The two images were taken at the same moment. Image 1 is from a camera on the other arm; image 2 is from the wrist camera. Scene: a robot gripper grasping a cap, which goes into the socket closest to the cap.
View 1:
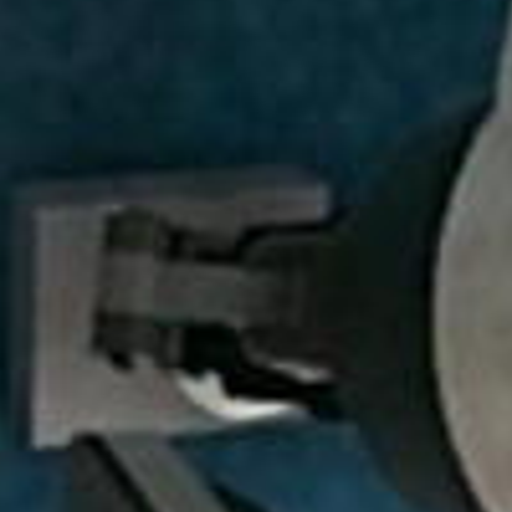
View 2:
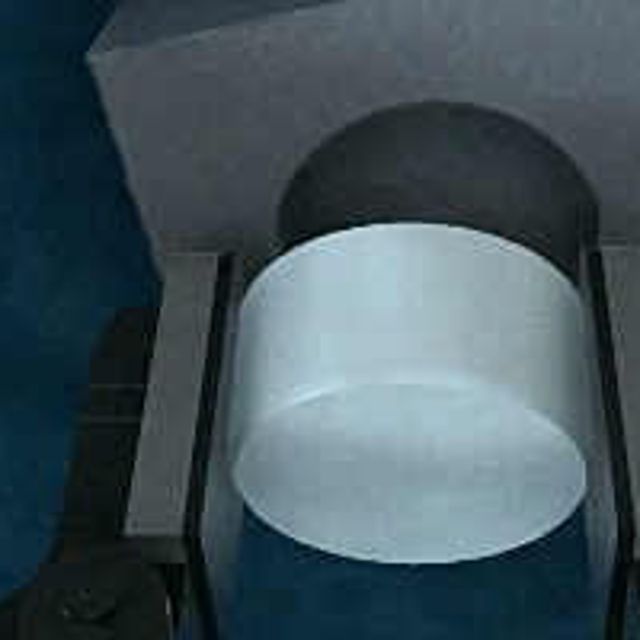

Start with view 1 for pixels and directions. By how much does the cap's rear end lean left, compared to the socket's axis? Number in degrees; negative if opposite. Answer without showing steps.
-4

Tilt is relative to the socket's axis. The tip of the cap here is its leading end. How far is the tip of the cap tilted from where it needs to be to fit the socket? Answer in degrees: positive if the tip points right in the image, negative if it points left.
-4°

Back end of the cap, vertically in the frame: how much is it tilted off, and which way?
26°, up

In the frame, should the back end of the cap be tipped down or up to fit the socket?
down

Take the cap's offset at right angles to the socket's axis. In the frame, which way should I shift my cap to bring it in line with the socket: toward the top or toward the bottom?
top

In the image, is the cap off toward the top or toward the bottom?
Bottom

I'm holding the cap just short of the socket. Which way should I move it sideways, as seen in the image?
Left.

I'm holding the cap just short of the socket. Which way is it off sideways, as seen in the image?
Right.

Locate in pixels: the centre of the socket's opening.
(201, 308)

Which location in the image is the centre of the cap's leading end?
(238, 338)

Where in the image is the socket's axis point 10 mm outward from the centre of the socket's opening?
(216, 321)

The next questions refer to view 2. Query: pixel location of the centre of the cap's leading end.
(412, 334)

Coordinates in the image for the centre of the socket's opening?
(438, 260)

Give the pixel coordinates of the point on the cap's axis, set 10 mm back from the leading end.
(411, 415)

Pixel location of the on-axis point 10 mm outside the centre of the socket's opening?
(437, 300)

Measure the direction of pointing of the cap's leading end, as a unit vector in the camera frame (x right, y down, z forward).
[0.02, -0.80, 0.60]

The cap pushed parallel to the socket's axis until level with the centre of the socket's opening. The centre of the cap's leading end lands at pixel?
(417, 254)

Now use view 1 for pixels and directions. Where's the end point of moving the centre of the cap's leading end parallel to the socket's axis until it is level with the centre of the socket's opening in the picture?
(210, 312)

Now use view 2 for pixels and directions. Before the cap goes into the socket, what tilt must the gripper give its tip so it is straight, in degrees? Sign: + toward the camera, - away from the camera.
-26°

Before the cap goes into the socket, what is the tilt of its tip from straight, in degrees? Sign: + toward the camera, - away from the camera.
+26°
